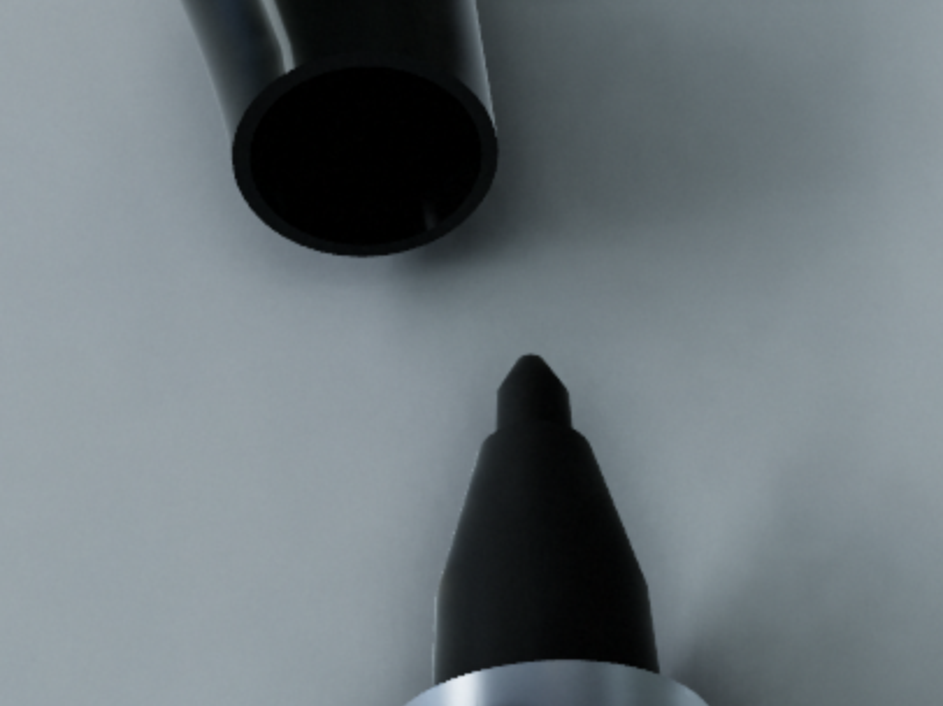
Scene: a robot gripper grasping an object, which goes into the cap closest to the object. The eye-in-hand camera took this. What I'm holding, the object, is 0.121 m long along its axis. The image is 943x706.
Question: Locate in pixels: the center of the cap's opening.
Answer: (368, 160)
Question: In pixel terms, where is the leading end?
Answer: (530, 359)
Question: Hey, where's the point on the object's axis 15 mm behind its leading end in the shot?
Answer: (541, 588)
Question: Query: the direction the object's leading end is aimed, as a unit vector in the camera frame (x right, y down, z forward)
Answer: [-0.10, -0.82, 0.57]
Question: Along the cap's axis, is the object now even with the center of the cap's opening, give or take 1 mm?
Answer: no
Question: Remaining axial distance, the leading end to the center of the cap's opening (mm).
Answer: 17.2 mm
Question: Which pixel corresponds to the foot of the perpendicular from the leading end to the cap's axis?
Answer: (402, 374)
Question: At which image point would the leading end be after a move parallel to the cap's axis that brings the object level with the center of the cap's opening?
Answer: (483, 150)
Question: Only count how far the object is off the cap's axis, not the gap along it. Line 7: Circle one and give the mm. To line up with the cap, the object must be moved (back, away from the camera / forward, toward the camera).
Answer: Forward, toward the camera, 0.7 mm
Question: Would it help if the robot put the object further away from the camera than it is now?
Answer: No
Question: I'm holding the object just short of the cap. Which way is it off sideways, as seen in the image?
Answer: Right.
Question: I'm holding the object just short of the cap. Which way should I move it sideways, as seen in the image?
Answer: Left.
